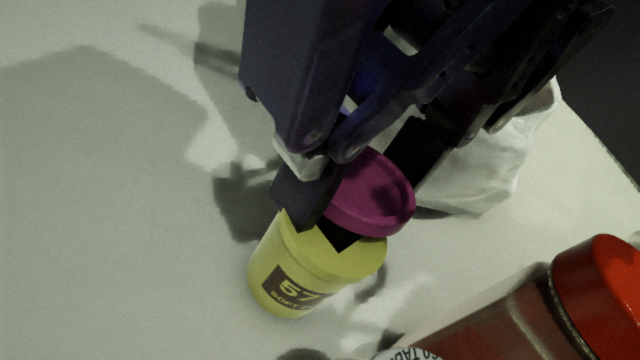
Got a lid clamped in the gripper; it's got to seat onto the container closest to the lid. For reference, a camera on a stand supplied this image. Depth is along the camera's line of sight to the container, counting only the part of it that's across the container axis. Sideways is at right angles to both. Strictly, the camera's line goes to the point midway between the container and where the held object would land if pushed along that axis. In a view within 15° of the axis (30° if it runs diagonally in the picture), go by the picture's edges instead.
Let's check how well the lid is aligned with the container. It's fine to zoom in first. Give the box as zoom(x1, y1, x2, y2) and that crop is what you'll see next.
zoom(250, 120, 490, 360)
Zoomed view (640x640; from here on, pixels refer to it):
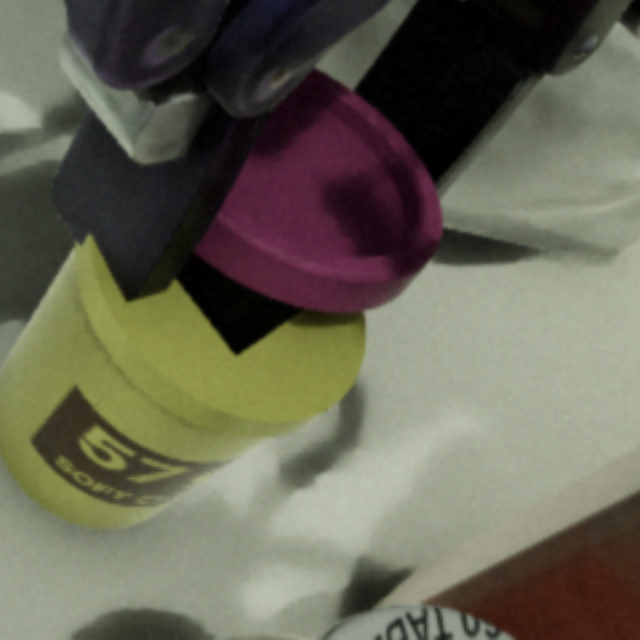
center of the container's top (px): [234, 273]
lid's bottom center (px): [275, 180]
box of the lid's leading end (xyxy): [121, 71, 419, 312]
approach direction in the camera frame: [-0.47, 0.60, 0.65]
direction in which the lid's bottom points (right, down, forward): [-0.41, 0.70, 0.58]
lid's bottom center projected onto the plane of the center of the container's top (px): [258, 199]
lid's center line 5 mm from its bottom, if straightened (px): [293, 161]
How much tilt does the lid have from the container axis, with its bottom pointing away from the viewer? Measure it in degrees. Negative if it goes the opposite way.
-4
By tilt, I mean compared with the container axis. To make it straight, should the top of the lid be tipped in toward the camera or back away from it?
It should be tipped 4 degrees in toward the camera.
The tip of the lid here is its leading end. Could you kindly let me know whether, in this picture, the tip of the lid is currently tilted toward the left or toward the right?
The tip is tilted toward the right.
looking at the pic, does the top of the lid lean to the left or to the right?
left
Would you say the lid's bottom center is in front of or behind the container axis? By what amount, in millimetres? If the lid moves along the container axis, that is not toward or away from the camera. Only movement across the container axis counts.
16.1 mm behind
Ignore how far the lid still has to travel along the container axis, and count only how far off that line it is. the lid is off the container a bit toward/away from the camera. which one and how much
away, 16.1 mm
